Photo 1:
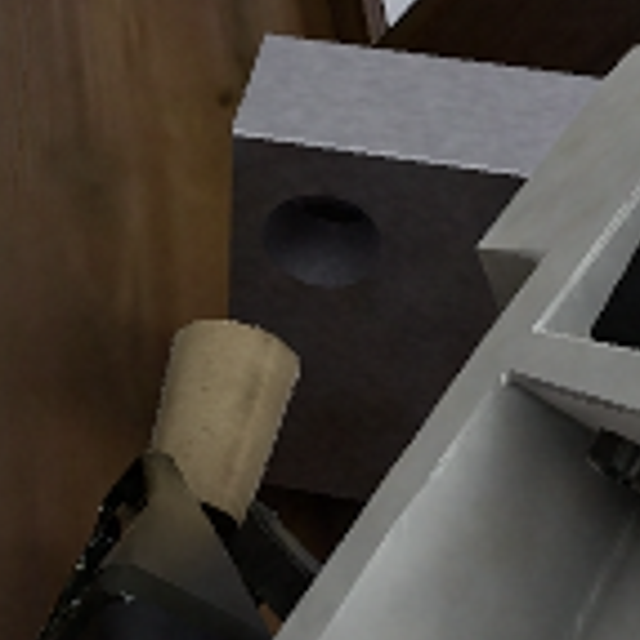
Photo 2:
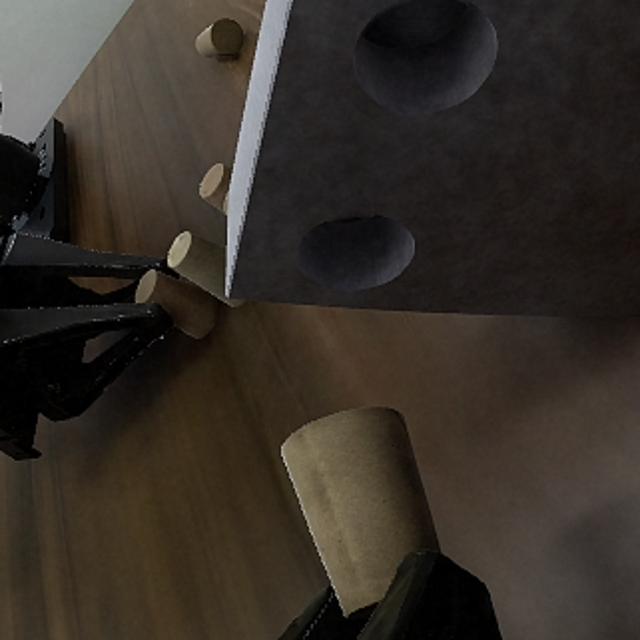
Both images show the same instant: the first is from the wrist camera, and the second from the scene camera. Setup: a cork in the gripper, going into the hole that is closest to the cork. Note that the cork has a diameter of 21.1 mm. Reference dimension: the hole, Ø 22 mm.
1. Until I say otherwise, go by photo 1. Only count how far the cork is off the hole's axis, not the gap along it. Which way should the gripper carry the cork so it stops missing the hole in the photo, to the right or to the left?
It should carry it to the right.
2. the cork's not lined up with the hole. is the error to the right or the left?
to the left
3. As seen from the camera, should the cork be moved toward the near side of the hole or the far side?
far
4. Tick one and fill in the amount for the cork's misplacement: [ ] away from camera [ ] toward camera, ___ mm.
Toward camera, 2.2 mm
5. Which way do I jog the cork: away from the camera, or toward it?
away
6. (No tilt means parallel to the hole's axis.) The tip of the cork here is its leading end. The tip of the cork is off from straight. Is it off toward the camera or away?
toward
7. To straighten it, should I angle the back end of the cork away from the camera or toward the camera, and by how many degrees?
Toward the camera, 11.8 degrees
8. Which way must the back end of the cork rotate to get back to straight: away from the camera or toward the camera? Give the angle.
Toward the camera, 11.8°
